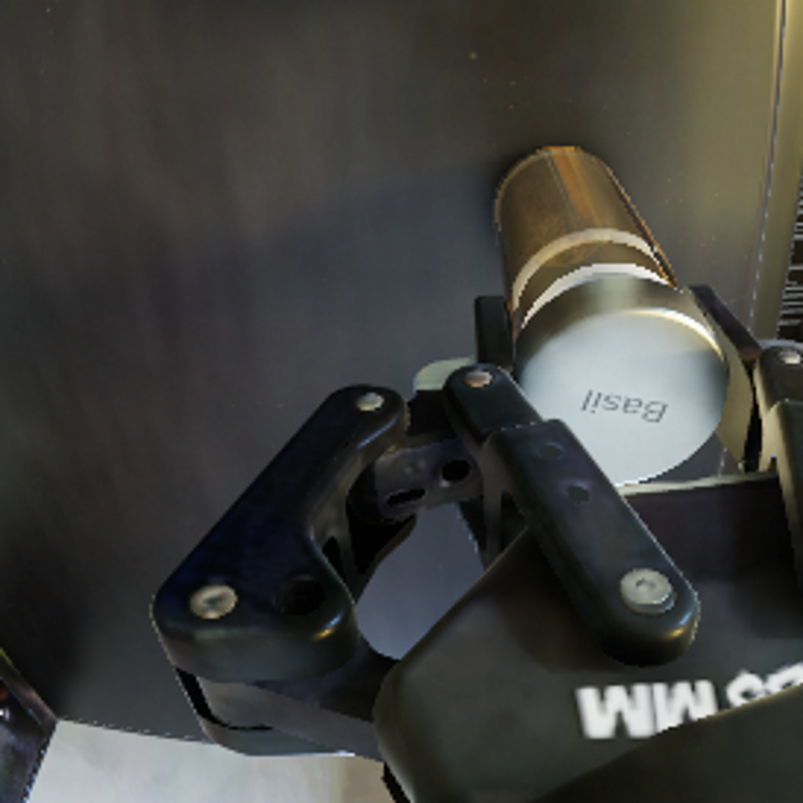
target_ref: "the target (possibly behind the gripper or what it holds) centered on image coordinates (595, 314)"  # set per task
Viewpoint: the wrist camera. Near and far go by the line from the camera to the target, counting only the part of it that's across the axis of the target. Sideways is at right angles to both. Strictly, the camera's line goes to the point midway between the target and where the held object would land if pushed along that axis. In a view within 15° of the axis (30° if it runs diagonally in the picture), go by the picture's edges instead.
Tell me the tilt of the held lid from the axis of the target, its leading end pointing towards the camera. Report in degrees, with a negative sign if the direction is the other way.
+1
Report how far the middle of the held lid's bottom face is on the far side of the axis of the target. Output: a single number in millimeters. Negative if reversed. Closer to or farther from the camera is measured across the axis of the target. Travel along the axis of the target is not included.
-4.0
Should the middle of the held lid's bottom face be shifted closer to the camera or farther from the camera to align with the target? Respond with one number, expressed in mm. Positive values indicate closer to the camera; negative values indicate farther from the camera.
-4.0
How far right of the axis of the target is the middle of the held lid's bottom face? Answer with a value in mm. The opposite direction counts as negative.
-0.5
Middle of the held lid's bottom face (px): [611, 367]
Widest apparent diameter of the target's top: 171 px
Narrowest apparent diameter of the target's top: 146 px
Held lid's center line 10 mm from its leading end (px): [621, 395]
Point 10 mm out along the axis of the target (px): [603, 335]
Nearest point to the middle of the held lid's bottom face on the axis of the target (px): [619, 380]
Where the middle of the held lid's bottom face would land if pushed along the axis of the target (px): [589, 302]
